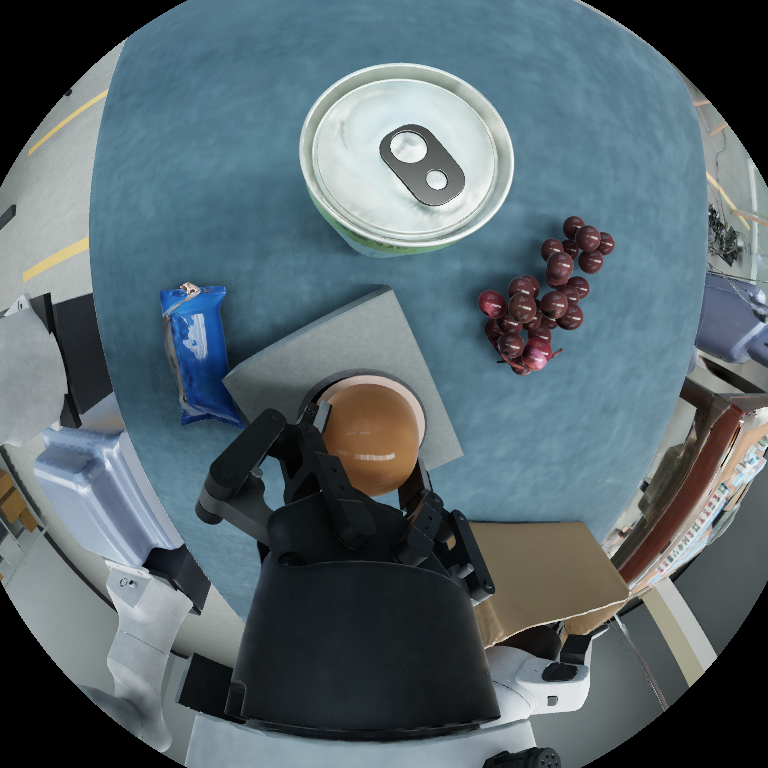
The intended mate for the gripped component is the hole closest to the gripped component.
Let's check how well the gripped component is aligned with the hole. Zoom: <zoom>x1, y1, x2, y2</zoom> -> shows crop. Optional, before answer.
<zoom>260, 310, 480, 530</zoom>
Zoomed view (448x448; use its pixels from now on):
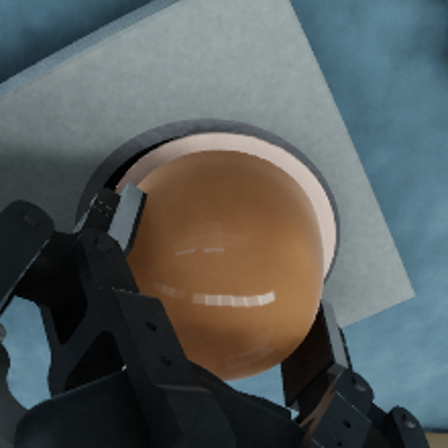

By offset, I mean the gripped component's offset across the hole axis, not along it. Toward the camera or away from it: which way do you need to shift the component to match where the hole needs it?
Away

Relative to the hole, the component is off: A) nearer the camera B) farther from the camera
A

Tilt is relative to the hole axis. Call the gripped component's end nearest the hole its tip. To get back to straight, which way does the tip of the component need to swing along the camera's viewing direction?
Toward the camera

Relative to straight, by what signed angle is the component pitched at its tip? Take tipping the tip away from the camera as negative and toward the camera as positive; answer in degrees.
-3°

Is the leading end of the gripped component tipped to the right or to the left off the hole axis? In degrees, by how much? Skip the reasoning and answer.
2° right

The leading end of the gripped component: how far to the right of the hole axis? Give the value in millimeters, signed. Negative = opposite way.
+4

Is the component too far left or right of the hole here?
right
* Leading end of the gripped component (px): (219, 241)
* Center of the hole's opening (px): (207, 244)
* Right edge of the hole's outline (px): (325, 242)
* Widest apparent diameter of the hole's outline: 236 px
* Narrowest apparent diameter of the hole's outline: 200 px
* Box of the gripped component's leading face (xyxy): [104, 132, 334, 332]
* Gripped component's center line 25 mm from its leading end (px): (218, 280)
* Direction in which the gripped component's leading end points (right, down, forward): [-0.04, -0.36, 0.93]
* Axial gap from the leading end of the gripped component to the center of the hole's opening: 4 mm
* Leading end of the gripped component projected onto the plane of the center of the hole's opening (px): (219, 235)
